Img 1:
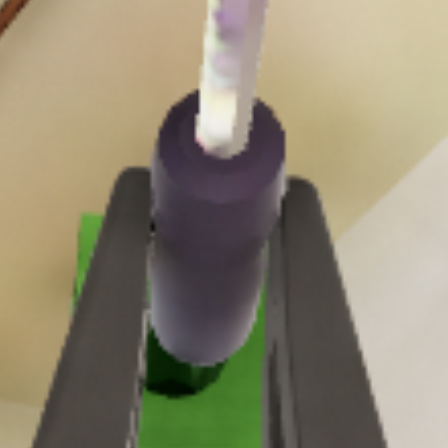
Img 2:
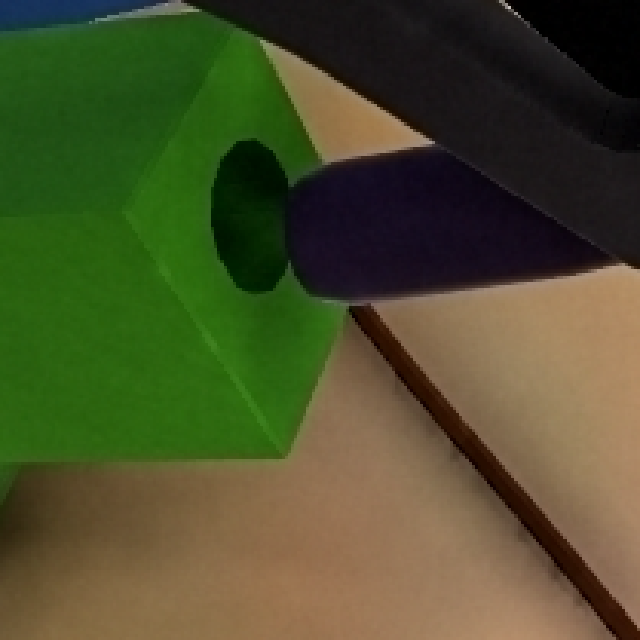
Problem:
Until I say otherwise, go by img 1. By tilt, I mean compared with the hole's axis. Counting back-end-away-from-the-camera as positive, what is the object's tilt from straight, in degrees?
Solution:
-5 degrees
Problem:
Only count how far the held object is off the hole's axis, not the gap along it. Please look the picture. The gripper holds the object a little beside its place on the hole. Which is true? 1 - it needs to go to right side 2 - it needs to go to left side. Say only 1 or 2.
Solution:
2
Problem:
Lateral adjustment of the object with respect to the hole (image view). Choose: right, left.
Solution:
Left
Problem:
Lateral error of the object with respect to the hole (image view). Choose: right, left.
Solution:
Right
